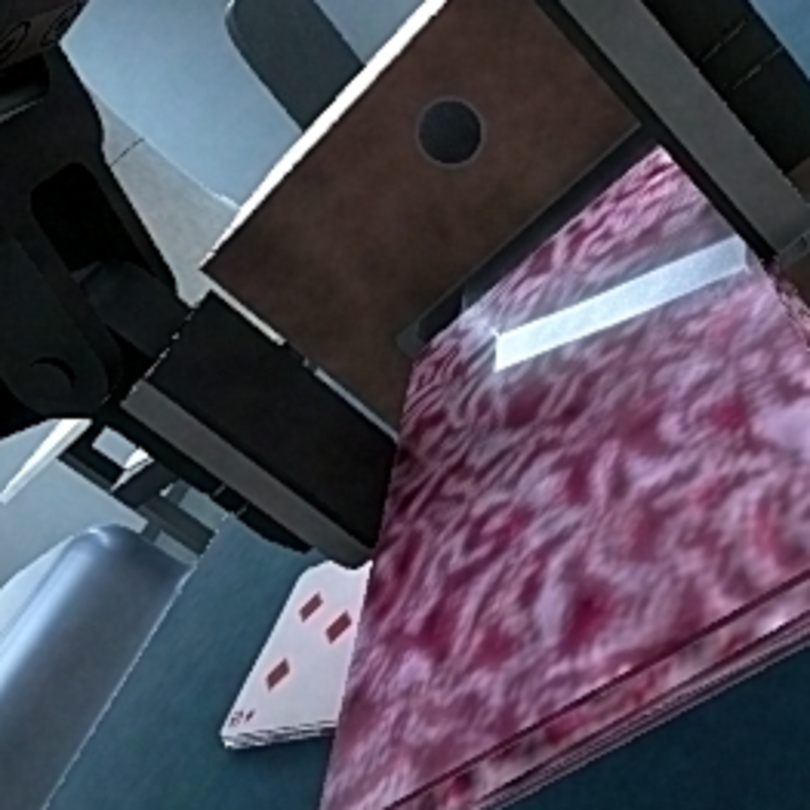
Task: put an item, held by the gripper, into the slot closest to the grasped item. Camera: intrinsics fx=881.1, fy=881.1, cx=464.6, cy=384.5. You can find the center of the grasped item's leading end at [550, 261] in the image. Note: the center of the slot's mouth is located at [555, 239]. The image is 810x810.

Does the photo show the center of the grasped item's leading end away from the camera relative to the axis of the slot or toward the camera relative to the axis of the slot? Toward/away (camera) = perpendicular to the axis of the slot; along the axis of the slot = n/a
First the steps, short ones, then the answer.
Leading end at [550, 261], slot at [555, 239]
Gap along the axis ≈ 15.0 mm
Pushed straight in, it lands at [548, 225]
Its miss has a component of 14.3 px toward the camera
Scale that way ≈ 5.37 px/mm
Offset = 14.3 / 5.37 = 2.7 mm
=> toward
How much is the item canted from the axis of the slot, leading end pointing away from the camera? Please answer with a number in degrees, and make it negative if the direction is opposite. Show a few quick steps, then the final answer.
If it were straight, the item would be seen about 24° from end-on
It's seen about 24° from end-on
Its tail end leans 24 - 24 = 0°
=> 0
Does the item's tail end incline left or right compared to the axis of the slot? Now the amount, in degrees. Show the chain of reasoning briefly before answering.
Leading end at [550, 261]
50 mm back along its center line: [564, 442]
If it were straight, that would be at [559, 444]
The difference has a component of 5.1 px right
At about 9.02 px/mm, that's 5.1 / 9.02 = 0.6 mm
Its tail end leans asin(0.6 / 50) = 1° that way, so its leading end points left
=> right, 1°
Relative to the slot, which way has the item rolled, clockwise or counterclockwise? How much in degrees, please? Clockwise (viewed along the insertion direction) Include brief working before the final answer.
Across its leading end, its midline runs from [430, 363] to [691, 141]
Matched to the slot, that would run from [431, 363] to [690, 141]
So it's rolled about 0°
=> 0°
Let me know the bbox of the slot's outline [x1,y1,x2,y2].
[416, 100, 711, 353]
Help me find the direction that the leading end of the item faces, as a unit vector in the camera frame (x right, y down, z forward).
[0.05, -0.52, 0.85]
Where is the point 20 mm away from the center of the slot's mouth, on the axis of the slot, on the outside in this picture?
[558, 289]
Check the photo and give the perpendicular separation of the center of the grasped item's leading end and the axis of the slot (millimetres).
2.8 mm
